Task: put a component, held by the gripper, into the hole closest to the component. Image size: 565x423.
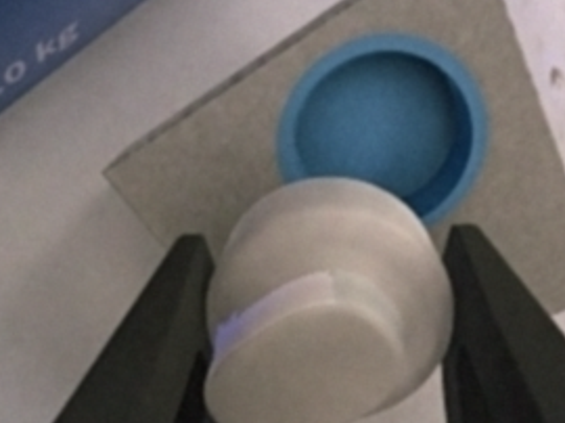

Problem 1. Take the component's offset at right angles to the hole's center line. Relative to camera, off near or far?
Far
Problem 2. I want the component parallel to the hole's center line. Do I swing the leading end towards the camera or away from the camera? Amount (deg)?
Towards, 5.0 degrees
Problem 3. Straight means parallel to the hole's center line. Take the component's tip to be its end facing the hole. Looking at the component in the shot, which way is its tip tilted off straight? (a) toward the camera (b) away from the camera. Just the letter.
b
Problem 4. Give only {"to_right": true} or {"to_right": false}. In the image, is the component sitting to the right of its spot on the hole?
{"to_right": false}
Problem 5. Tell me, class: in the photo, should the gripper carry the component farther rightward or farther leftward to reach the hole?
It should carry it farther rightward.
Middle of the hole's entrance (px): (380, 148)
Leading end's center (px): (327, 282)
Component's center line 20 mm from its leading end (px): (328, 353)
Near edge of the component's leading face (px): (306, 178)
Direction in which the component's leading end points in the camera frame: [0.05, -0.45, 0.89]
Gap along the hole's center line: 33 mm
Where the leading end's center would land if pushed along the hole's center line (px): (325, 201)
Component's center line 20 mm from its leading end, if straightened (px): (330, 365)
